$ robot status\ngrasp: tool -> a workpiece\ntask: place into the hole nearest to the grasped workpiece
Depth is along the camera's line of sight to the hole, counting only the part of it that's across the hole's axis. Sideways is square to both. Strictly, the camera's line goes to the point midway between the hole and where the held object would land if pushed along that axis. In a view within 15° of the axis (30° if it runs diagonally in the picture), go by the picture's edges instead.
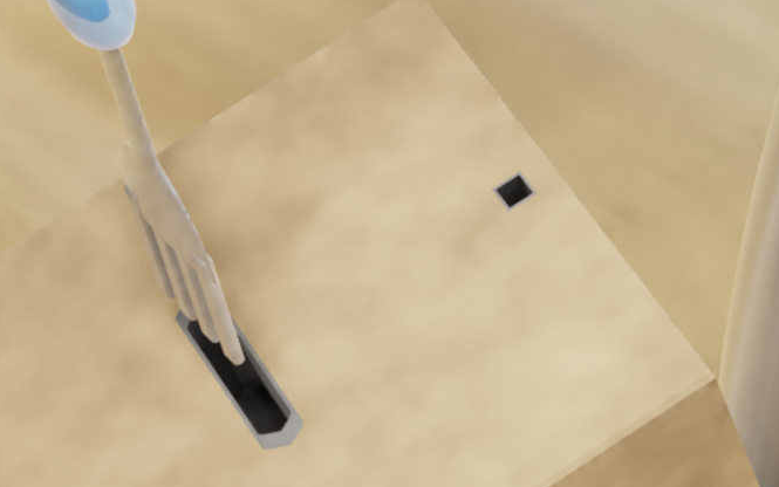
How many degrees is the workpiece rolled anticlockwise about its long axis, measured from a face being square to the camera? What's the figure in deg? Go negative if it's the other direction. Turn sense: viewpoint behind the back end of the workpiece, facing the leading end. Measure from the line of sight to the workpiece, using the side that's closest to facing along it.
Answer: 20
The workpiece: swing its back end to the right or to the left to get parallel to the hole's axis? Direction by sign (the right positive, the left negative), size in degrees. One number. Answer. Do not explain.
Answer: -7
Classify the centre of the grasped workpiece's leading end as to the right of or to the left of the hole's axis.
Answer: Left
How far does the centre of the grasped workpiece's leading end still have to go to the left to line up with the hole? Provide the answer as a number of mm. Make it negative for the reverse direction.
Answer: -1.1
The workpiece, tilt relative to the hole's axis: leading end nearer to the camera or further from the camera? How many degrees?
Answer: 4 deg nearer
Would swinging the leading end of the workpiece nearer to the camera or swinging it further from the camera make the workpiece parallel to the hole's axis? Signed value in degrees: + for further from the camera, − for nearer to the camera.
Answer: 4
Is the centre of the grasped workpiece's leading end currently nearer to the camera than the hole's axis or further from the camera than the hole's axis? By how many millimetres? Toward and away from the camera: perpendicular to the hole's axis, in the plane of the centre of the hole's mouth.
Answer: 2.4 mm further
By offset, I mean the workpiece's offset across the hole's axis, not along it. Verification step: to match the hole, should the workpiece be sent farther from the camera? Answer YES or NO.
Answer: NO
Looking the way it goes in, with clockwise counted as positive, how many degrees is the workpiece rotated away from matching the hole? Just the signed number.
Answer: -8
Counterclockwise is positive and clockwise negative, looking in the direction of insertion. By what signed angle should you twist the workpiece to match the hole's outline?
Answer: -8°
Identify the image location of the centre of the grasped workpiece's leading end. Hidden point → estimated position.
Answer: (202, 324)
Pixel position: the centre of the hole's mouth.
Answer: (238, 369)
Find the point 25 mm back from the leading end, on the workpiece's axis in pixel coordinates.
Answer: (157, 195)
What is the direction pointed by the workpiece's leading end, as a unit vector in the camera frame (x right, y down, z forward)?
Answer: [0.17, 0.64, 0.75]
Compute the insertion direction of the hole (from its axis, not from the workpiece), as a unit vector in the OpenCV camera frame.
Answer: [0.25, 0.53, 0.81]
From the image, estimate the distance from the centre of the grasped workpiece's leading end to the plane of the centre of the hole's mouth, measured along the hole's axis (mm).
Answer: 8.7
